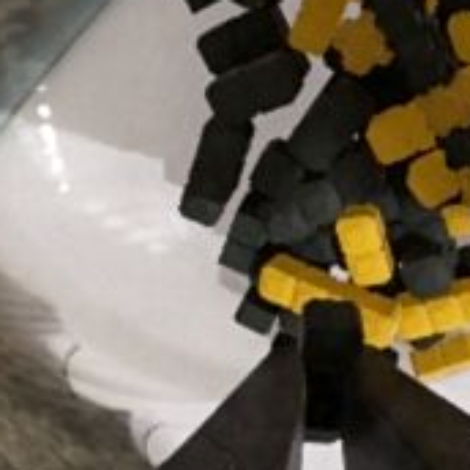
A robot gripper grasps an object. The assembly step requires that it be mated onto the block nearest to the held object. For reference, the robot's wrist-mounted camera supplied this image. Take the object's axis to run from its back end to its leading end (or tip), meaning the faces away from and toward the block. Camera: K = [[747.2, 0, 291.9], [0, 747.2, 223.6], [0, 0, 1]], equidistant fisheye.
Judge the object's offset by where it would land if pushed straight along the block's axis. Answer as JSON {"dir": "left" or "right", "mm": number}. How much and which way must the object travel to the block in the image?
{"dir": "right", "mm": 1.7}
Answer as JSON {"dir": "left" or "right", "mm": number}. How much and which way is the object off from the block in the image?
{"dir": "left", "mm": 1.7}
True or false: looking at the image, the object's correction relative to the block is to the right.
True
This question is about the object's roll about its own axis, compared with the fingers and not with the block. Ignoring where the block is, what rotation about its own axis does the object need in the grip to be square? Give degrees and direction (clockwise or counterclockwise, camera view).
5° counterclockwise
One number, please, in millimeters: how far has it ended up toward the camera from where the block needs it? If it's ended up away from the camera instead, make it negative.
-1.0 mm
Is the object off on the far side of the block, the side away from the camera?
Yes
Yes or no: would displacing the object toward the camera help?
Yes
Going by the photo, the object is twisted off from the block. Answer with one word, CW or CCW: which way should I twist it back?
CCW
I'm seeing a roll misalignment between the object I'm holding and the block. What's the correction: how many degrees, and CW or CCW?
25° CCW
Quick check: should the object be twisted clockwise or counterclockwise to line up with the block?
counterclockwise
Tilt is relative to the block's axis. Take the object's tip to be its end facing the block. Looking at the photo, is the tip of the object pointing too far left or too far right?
It's pointing too far left.
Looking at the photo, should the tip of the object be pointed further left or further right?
It should be pointed further right.
